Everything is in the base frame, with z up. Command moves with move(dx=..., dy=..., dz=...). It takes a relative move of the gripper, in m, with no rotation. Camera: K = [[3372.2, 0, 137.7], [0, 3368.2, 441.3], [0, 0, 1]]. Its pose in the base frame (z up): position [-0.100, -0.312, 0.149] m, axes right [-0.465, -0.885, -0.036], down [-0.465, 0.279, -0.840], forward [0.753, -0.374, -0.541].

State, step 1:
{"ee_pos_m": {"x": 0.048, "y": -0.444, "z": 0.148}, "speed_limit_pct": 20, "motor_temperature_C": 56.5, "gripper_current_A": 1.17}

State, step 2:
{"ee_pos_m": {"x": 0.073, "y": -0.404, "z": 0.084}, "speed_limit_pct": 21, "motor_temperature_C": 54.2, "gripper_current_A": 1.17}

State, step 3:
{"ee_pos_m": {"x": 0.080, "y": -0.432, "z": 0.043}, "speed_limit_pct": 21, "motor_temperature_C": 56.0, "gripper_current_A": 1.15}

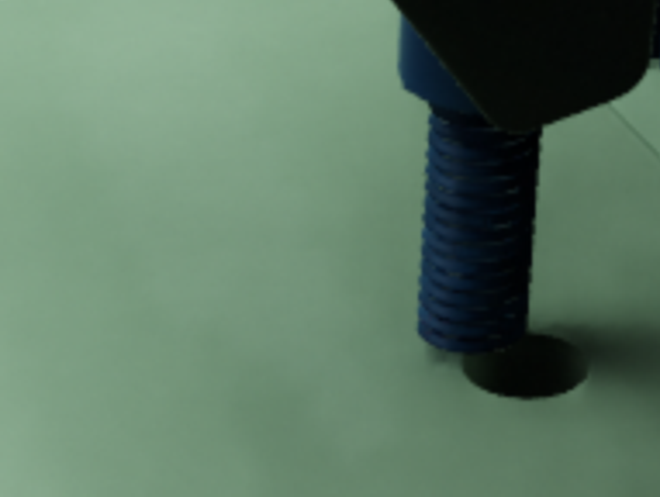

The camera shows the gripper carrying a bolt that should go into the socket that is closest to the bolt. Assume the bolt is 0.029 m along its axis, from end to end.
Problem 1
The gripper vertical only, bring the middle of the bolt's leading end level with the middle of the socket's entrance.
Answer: move(dx=0.000, dy=0.000, dz=-0.001)

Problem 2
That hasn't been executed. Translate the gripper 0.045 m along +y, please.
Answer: move(dx=0.000, dy=0.045, dz=0.000)
